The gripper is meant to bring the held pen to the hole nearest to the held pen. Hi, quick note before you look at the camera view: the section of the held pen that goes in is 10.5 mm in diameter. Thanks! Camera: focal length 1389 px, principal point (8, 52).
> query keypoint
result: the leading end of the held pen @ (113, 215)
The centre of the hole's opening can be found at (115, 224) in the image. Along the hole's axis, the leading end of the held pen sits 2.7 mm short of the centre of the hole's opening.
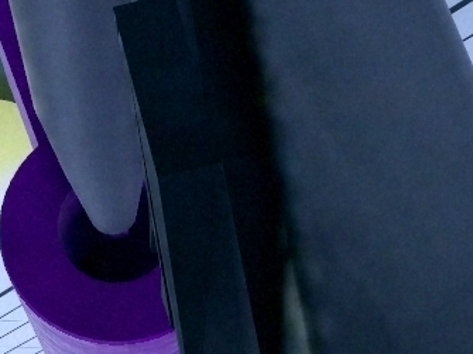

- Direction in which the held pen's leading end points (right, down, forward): [0.14, 0.57, 0.81]
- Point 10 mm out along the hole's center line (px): (110, 194)
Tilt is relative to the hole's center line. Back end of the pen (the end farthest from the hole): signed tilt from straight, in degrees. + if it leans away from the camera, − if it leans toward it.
11.3°
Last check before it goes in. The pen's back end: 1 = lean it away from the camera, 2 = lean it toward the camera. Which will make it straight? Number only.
2
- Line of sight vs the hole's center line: 16.9 degrees
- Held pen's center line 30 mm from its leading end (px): (85, 40)
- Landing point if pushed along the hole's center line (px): (114, 223)
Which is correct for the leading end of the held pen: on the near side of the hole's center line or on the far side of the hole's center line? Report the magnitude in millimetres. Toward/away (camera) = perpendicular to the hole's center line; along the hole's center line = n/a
Far side, 0.2 mm
